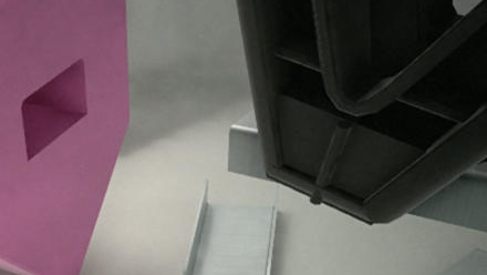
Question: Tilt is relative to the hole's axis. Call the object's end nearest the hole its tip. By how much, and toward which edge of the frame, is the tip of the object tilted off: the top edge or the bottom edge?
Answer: 2° toward the top edge
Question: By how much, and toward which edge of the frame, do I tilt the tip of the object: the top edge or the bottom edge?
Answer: 2° toward the bottom edge
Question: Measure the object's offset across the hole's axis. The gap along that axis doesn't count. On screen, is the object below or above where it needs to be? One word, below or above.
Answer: above
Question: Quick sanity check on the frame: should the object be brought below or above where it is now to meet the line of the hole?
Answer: Below
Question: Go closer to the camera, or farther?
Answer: Closer.
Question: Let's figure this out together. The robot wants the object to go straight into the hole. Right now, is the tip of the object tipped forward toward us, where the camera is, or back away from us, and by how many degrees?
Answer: Back away from us, 5 degrees.
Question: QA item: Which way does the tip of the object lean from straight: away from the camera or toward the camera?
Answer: The tip leans 5° away from the camera.
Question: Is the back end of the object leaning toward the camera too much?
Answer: Yes
